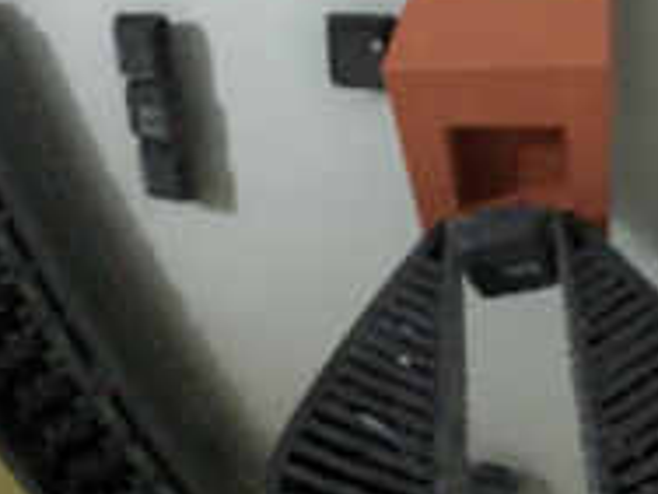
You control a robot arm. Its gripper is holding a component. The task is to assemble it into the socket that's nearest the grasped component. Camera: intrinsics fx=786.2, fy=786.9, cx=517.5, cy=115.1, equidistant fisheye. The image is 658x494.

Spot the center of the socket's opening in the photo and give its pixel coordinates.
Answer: (508, 170)

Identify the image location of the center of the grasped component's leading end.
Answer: (507, 225)

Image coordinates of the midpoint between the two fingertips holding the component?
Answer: (506, 222)

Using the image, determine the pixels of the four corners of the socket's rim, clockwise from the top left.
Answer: (442, 126), (564, 125), (569, 211), (458, 210)

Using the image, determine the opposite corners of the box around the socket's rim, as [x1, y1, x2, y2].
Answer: [442, 125, 569, 211]

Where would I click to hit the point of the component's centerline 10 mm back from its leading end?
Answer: (509, 268)

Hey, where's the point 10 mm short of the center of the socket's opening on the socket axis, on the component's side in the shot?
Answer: (502, 213)

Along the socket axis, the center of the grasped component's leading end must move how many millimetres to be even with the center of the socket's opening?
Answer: 3.1 mm

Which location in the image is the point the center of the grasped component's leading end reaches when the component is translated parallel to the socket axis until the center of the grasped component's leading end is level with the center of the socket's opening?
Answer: (508, 212)

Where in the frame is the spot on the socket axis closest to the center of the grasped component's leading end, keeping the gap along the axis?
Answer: (506, 183)

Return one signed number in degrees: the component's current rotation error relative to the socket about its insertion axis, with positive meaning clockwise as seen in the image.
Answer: -8

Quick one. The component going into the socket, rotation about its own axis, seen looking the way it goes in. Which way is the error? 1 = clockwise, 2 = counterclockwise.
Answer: 2

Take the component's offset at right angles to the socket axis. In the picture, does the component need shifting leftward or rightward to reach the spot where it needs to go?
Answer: It needs shifting leftward.

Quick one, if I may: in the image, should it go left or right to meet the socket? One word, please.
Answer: left

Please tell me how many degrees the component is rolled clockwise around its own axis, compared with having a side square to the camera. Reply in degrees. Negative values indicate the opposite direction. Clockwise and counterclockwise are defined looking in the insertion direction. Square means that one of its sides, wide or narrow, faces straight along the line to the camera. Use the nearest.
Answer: -11

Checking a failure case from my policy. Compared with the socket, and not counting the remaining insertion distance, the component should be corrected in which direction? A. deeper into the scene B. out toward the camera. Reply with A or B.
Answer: B
